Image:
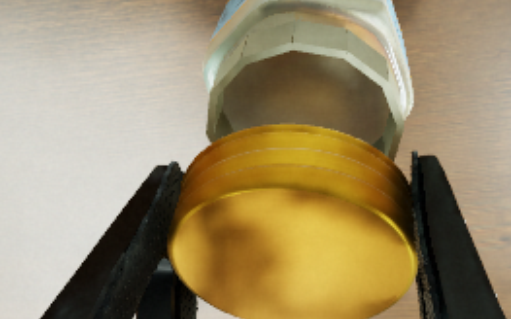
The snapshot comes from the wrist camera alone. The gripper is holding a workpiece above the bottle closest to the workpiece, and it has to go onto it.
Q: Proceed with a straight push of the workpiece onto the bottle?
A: No. Tilt the workpiece's tail end 7° to the near side, pivoting on its leading end. Move the workpiece 11.6 mm to the near side. Then slide it straight on.
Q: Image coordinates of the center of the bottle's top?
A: (303, 129)
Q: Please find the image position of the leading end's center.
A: (296, 207)
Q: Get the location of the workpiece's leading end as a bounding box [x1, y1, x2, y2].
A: [181, 121, 415, 274]
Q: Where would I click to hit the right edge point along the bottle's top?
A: (402, 139)
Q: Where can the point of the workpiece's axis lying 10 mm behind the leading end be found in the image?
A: (291, 259)
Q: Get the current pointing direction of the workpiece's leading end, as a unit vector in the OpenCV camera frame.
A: [0.06, -0.56, 0.82]
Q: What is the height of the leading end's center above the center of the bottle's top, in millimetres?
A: 6.9
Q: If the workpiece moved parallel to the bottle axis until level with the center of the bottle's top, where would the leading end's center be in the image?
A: (299, 179)
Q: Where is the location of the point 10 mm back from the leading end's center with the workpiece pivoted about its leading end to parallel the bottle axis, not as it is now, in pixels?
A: (292, 254)
